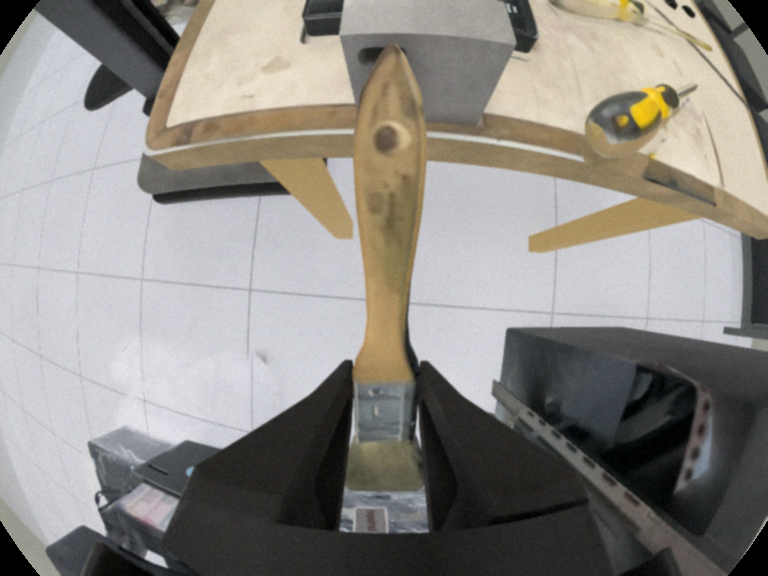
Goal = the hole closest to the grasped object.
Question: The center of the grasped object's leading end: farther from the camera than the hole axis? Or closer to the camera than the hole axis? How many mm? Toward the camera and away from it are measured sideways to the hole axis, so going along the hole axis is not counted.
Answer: 8.1 mm closer
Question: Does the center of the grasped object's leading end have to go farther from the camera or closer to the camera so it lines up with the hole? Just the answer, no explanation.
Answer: Farther
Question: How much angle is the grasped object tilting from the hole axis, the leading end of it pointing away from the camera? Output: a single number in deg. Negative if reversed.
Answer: -18.0
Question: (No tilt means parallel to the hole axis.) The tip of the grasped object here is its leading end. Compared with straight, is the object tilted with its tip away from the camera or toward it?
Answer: It's tilted with its tip toward the camera.
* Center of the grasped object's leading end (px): (392, 45)
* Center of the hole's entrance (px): (382, 56)
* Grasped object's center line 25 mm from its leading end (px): (391, 115)
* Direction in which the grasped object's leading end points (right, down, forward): [0.01, -0.95, -0.31]
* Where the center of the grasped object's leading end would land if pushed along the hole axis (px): (392, 41)
